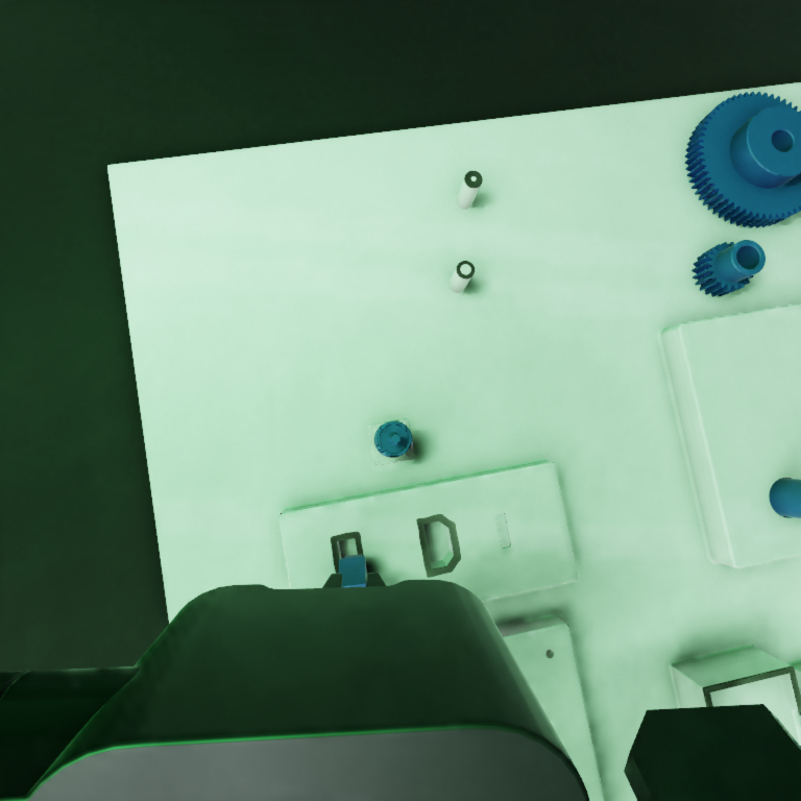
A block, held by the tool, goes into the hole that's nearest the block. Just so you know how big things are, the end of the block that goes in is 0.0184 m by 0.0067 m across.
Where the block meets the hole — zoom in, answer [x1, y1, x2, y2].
[290, 500, 410, 620]
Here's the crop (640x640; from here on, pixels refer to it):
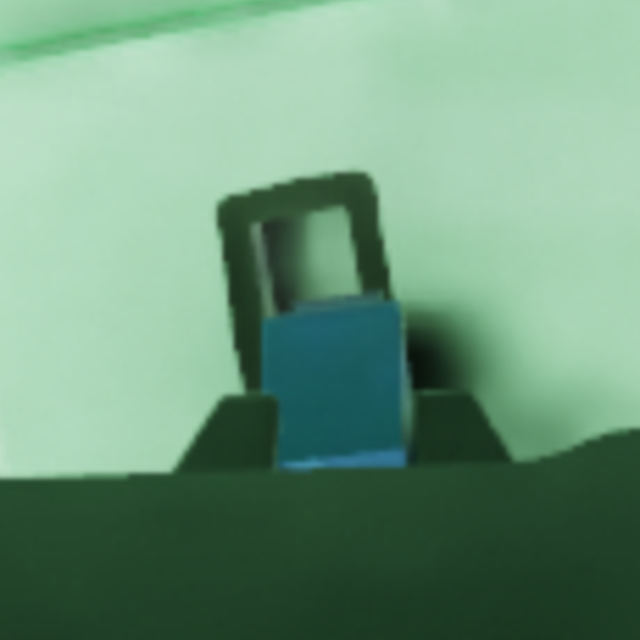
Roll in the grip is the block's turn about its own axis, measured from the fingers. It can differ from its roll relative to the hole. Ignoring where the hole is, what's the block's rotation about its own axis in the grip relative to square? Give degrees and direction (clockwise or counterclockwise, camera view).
6° counterclockwise
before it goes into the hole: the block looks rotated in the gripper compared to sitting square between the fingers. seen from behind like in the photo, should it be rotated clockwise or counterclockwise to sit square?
clockwise
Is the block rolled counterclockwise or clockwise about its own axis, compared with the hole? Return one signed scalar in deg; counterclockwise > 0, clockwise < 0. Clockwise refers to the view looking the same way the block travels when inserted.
-3
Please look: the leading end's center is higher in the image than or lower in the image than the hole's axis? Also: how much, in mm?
Lower, 5 mm
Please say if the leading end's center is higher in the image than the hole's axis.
No
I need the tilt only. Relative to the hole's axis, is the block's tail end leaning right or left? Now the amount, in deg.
Left, 1°
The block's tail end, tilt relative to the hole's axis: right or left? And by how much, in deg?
Left, 1°
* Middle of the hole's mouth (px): (319, 344)
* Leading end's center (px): (352, 421)
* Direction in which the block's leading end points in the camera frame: [-0.06, 0.08, 0.99]
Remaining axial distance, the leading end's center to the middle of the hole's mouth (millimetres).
Can't tell exactly when looking along the axis: probably 0 to 19 mm. A side view would help.
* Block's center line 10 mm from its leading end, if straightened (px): (350, 460)
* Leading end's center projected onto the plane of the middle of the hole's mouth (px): (353, 410)
